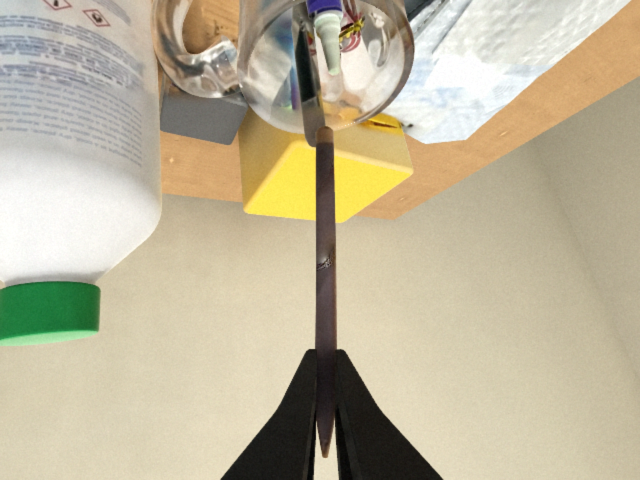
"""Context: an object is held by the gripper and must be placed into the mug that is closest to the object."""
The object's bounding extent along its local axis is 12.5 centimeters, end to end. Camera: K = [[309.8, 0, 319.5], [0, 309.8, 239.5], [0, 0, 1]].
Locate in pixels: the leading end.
(324, 130)
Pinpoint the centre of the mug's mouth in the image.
(327, 80)
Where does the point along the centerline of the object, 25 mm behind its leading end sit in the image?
(324, 179)
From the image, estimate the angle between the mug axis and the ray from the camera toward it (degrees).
44
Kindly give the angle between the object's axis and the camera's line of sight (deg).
51
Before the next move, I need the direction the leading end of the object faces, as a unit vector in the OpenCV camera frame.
[0.00, -0.94, 0.33]
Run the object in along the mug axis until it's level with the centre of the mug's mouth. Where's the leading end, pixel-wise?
(320, 106)
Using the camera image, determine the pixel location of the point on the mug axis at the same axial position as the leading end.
(332, 105)
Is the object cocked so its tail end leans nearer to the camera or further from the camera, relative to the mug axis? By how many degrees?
1° nearer
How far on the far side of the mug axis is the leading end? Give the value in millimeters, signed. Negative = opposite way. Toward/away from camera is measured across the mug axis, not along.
13.9
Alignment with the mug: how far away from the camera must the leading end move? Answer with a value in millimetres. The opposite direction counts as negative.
-13.9
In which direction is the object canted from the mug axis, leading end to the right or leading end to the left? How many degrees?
8° right
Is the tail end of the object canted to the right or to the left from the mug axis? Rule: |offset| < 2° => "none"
Left
